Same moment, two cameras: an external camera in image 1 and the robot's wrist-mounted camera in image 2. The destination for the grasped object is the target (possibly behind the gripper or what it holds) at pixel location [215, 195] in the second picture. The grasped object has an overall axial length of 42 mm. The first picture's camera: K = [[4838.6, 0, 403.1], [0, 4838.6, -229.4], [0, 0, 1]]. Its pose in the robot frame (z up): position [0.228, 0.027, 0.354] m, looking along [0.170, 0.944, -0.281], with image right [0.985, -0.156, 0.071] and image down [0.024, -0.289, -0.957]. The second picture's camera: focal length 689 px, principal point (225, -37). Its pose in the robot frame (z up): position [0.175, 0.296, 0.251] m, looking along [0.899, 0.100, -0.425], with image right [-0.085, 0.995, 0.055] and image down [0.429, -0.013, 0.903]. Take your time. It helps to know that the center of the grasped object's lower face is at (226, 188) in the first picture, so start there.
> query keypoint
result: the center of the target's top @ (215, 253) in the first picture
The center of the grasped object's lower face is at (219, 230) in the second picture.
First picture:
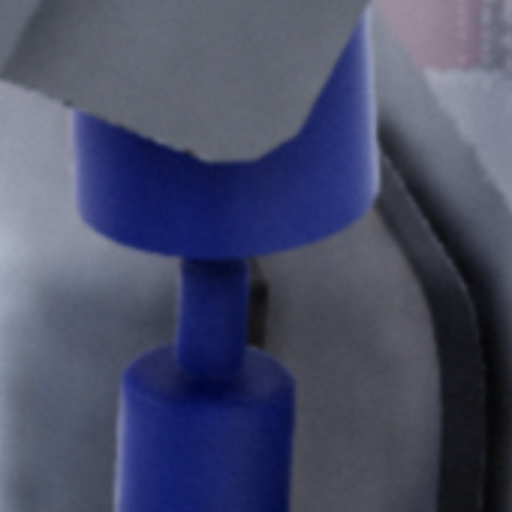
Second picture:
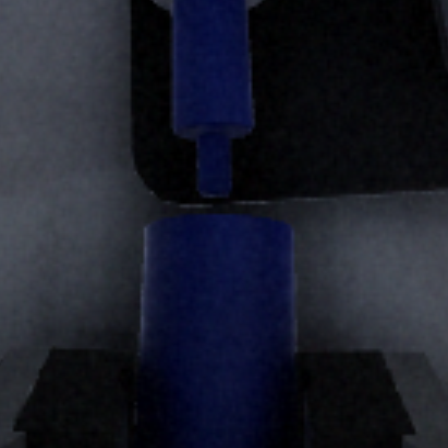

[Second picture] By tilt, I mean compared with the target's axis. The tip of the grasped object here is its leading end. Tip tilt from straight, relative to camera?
7° away from the camera.
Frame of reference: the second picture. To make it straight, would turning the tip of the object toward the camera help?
Yes
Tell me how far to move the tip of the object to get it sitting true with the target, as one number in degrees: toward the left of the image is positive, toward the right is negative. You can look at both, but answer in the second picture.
4°
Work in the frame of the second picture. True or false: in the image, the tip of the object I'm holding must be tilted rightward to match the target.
False
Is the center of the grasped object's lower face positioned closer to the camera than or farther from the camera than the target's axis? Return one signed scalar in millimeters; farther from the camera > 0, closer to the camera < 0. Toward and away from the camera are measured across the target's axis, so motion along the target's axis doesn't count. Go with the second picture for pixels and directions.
0.5
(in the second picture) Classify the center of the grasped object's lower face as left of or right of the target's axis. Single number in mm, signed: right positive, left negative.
0.3
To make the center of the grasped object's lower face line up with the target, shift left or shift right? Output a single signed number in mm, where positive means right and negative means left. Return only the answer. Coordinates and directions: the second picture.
-0.3
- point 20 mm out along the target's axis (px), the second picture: (223, 375)
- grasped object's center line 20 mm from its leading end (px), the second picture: (216, 419)
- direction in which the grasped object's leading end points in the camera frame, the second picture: [0.01, -0.85, 0.53]
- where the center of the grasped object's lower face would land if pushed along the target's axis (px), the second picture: (217, 196)
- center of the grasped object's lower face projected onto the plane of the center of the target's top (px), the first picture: (222, 251)
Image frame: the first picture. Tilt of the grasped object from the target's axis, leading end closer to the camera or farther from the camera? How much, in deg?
farther, 5°
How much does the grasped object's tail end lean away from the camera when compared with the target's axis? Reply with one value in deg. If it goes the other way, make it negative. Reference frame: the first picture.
-5
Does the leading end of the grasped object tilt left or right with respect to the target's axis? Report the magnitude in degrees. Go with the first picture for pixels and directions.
right, 6°
